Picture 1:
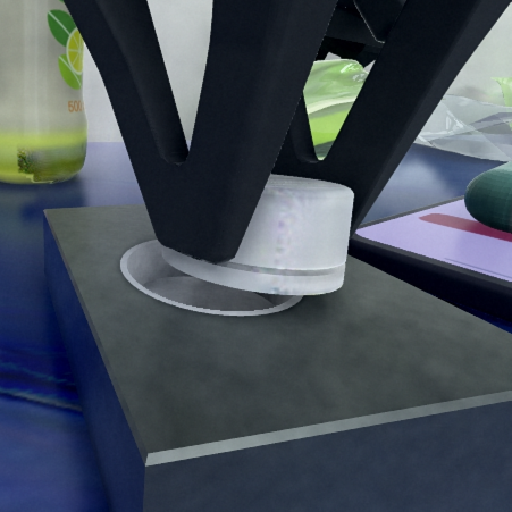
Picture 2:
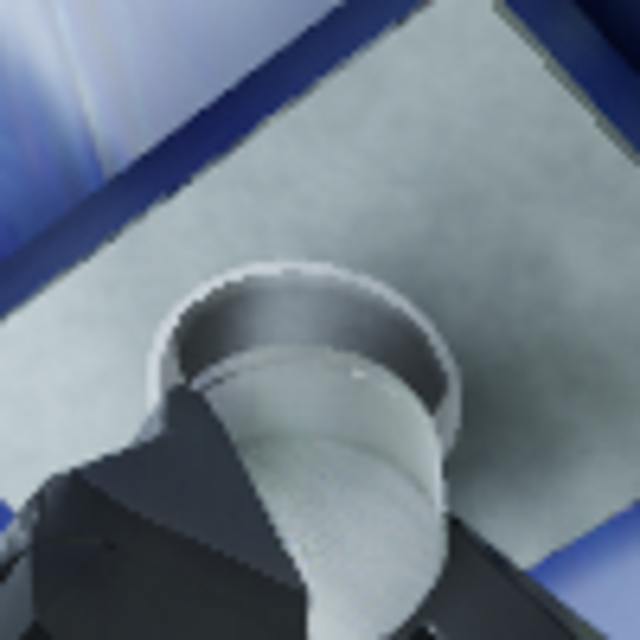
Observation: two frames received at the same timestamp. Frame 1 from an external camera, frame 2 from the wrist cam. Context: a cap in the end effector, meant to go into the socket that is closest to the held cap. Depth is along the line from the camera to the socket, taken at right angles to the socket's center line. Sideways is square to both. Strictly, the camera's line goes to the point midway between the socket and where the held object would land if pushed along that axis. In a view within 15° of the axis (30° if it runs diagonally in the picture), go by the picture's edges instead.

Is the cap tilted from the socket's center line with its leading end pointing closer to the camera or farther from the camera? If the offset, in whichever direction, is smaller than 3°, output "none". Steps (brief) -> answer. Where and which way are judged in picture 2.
If it were straight, the cap would be seen about 37° from end-on
It's seen about 35° from end-on
Its back end leans 37 - 35 = 2° closer to the camera, so its leading end points farther from the camera
=> none

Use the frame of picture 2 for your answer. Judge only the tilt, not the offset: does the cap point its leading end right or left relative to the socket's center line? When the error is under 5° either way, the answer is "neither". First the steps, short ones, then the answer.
Leading end at [297, 463]
10 mm back along its center line: [296, 518]
If it were straight, that would be at [285, 519]
The difference has a component of 11.1 px right
At about 9.64 px/mm, that's 11.1 / 9.64 = 1.2 mm
Its back end leans asin(1.2 / 10) = 7° that way, so its leading end points left
=> left

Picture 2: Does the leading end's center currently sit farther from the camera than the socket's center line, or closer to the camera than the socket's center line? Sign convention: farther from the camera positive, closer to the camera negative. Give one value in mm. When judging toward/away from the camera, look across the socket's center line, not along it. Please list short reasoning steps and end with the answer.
Picture 2: leading end at [297, 463], socket at [302, 396]
Picture 1: leading end at [245, 262], socket at [207, 268]
Let g be the gap along the axis, d the offset away from picture 2's camera, and s the offset to the right in picture 2
s ≈ 1.0 mm
In picture 2 it looks 7.3 mm out along the axis: 0.57 g + 0.82 d = 7.3
In picture 1 it looks 2.1 mm out along the axis: 0.91 g - 0.15 d + 0.38 s = 2.1
Solving: g = 3.0 mm, d = 6.8 mm
=> 6.8

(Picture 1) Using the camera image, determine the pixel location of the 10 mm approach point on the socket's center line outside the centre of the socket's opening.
[211, 220]

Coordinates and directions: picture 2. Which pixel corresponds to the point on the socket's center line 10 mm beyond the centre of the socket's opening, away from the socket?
[290, 450]

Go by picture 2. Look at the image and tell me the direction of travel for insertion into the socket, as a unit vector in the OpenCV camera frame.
[0.09, -0.33, 0.94]

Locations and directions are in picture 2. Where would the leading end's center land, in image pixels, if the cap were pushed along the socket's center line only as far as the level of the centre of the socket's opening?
[300, 448]

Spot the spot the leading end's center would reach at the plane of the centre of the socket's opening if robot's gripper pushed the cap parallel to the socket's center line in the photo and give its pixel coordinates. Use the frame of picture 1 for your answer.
[244, 277]
